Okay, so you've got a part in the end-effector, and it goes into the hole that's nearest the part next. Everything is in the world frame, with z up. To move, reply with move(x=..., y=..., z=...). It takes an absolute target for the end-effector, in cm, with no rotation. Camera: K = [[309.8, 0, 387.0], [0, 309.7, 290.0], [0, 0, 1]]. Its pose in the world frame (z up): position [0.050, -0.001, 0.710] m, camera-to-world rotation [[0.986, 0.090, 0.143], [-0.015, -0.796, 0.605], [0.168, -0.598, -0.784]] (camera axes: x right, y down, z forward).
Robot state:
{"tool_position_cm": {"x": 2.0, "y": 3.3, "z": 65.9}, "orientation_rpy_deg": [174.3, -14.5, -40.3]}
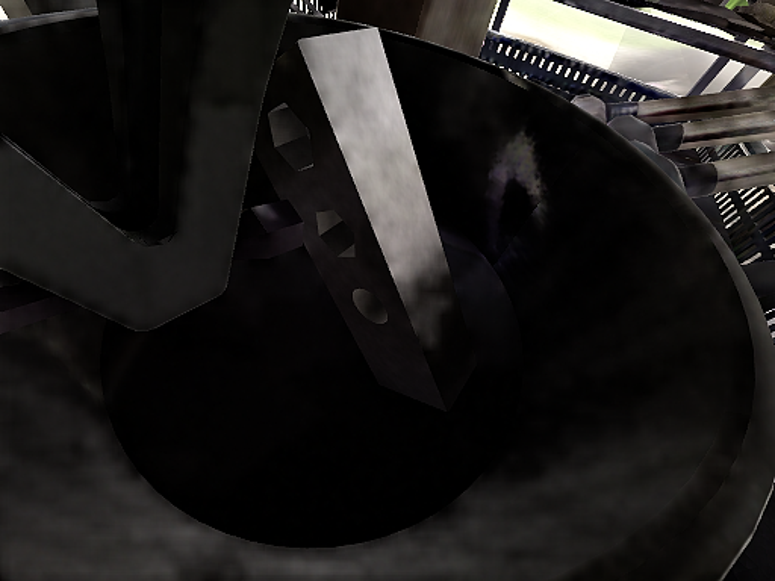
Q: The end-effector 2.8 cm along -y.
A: move(x=2.0, y=0.5, z=65.9)
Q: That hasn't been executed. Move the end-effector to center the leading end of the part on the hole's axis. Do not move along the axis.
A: move(x=2.5, y=2.9, z=65.4)
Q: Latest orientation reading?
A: [174.3, -14.5, -40.3]
